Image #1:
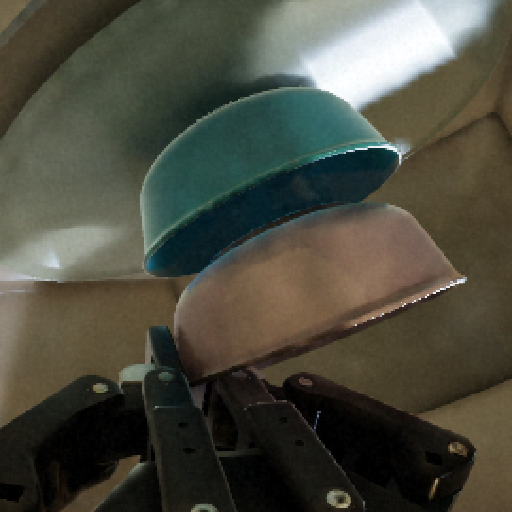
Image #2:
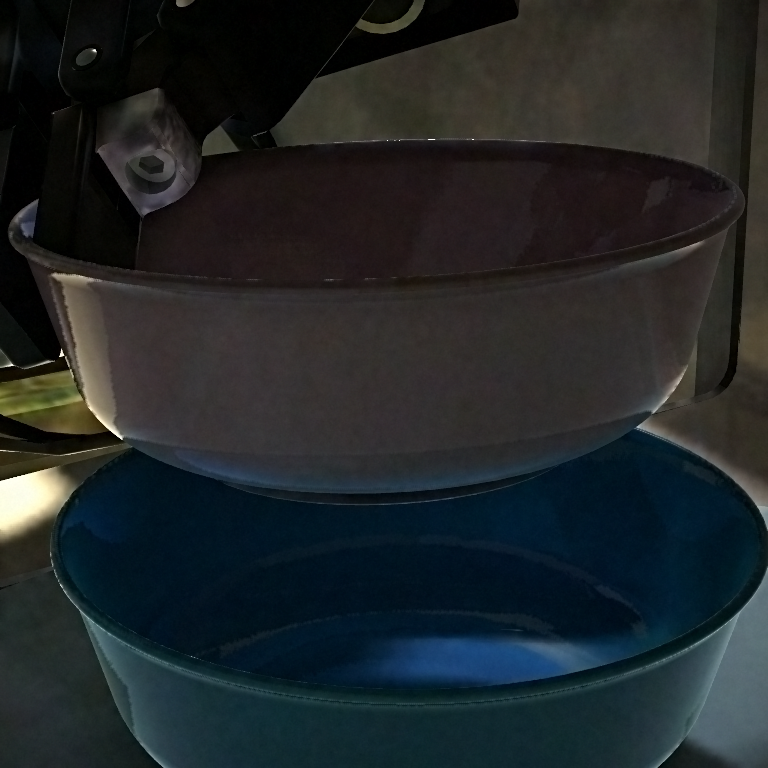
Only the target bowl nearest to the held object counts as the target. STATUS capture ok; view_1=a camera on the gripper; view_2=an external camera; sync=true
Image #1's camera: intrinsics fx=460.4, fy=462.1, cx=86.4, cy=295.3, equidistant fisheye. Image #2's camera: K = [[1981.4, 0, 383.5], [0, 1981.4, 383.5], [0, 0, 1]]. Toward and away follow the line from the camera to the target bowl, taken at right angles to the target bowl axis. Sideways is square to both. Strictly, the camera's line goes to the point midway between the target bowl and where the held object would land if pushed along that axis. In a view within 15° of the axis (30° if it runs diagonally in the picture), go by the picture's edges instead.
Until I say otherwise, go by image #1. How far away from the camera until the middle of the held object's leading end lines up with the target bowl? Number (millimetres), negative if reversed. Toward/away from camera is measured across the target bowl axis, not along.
+8.6

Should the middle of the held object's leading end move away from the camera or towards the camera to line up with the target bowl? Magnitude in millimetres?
away, 8.6 mm

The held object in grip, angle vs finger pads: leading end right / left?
left

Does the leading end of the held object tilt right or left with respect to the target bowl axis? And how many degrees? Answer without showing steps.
right, 1°

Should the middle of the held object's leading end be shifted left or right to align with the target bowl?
right

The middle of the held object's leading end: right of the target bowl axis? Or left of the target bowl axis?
left

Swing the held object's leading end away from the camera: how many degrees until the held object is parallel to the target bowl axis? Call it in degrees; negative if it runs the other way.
-5
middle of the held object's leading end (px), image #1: (283, 242)
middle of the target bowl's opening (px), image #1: (276, 220)
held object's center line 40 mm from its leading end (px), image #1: (321, 342)
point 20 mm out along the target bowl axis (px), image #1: (295, 266)
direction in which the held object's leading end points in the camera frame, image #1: [-0.27, -0.92, 0.28]
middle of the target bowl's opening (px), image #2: (408, 519)
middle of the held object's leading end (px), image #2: (385, 439)
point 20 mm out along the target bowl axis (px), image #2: (408, 405)
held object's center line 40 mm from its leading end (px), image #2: (375, 201)
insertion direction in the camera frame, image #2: [0.00, 0.94, 0.35]
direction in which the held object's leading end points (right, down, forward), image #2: [0.04, 0.96, 0.28]
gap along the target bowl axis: 10.9 mm
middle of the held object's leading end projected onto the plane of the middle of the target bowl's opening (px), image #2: (385, 500)
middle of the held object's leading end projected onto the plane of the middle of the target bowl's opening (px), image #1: (272, 217)

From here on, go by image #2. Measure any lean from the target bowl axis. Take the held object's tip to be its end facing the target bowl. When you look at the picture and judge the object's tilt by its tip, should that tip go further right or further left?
The tip should go further left.

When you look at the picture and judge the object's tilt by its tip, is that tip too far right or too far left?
The tip is too far right.

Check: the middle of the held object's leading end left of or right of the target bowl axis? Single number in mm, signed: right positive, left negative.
-3.7

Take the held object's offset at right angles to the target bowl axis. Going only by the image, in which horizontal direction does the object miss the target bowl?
Leftward
